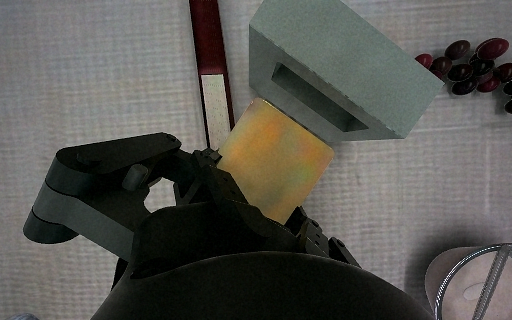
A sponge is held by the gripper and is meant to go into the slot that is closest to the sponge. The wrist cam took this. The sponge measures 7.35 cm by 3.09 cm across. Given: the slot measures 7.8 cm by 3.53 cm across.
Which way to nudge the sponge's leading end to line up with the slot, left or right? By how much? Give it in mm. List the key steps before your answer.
Leading end at (293, 125), slot at (315, 101)
Gap along the axis ≈ 23.3 mm
Pushed straight in, it lands at (309, 101)
Its miss has a component of 5.0 px left
Scale that way ≈ 1.29 px/mm
Offset = 5.0 / 1.29 = 3.9 mm
So: 3.9 mm right
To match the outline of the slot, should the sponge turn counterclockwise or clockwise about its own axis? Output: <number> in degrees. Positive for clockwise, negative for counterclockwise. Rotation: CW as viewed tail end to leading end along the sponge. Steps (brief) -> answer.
Across its leading end, its midline runs from (255, 98) to (329, 151)
Matched to the slot, that would run from (255, 99) to (329, 151)
So it's rolled about 2° clockwise
So: -2
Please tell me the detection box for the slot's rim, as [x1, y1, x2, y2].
[270, 60, 370, 132]
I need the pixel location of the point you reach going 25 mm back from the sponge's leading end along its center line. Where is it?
(275, 151)
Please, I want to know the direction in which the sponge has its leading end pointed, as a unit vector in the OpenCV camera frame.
[0.56, -0.83, -0.03]
